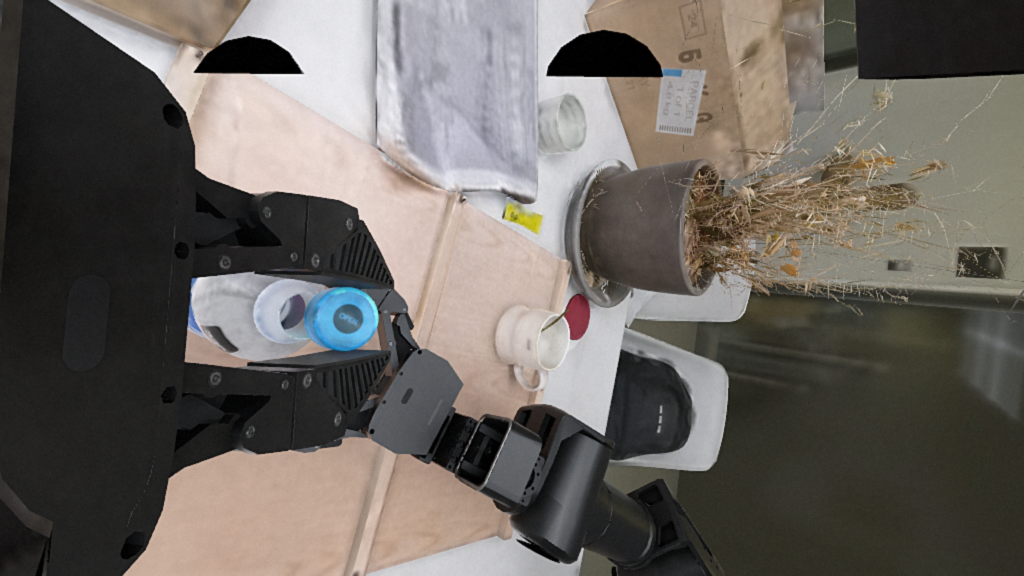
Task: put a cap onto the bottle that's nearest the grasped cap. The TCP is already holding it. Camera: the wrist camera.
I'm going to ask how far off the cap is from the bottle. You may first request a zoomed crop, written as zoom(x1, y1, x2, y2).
zoom(250, 250, 400, 400)
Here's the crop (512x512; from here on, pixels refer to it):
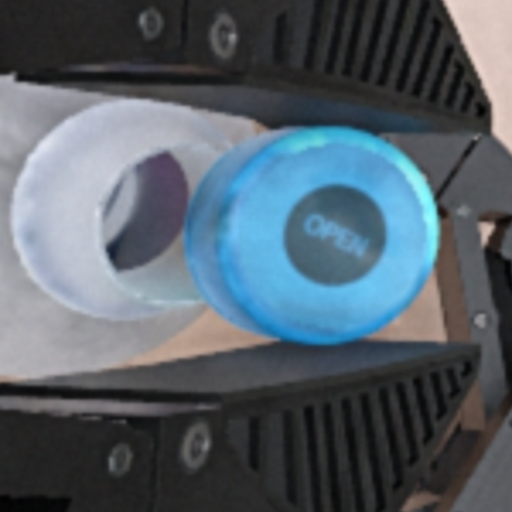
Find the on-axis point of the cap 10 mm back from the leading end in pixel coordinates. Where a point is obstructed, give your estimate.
(319, 234)
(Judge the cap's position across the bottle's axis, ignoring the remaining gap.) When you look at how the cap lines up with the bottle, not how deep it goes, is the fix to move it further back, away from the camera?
No
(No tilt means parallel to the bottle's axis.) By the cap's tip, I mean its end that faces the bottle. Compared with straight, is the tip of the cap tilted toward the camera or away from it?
The tip is tilted 11° away from the camera.
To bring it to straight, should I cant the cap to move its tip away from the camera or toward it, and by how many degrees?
Tip toward the camera, 11°
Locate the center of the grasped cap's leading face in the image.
(296, 233)
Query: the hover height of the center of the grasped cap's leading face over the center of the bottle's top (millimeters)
7.6
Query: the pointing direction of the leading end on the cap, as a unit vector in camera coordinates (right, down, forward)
[-0.64, 0.04, 0.76]
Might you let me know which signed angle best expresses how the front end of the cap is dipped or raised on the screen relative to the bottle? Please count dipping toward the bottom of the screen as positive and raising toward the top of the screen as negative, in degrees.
+4°
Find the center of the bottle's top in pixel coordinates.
(182, 222)
